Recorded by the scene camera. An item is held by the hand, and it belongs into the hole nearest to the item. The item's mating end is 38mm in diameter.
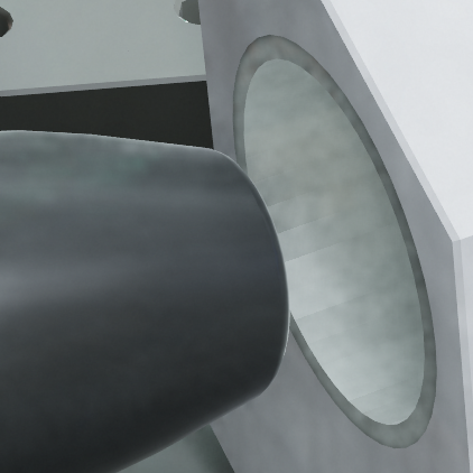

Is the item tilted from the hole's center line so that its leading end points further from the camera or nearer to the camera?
Further
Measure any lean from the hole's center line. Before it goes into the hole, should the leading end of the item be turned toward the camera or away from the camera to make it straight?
toward
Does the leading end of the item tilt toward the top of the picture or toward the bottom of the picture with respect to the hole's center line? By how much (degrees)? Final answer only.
8 degrees down
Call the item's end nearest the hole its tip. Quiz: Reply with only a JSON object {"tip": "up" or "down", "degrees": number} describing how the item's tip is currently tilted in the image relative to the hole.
{"tip": "down", "degrees": 8}
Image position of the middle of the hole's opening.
(332, 242)
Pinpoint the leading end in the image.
(240, 270)
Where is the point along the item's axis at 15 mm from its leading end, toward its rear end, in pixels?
(103, 298)
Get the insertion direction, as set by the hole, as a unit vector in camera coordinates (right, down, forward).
[0.86, -0.31, 0.41]
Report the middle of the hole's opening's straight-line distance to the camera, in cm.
55.7 cm
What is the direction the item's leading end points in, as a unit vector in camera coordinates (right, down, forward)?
[0.86, -0.17, 0.49]
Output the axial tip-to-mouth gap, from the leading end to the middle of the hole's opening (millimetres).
10.1
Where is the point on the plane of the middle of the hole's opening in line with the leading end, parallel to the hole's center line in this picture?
(330, 238)
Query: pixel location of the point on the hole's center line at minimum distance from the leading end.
(242, 274)
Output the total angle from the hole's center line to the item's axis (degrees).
9
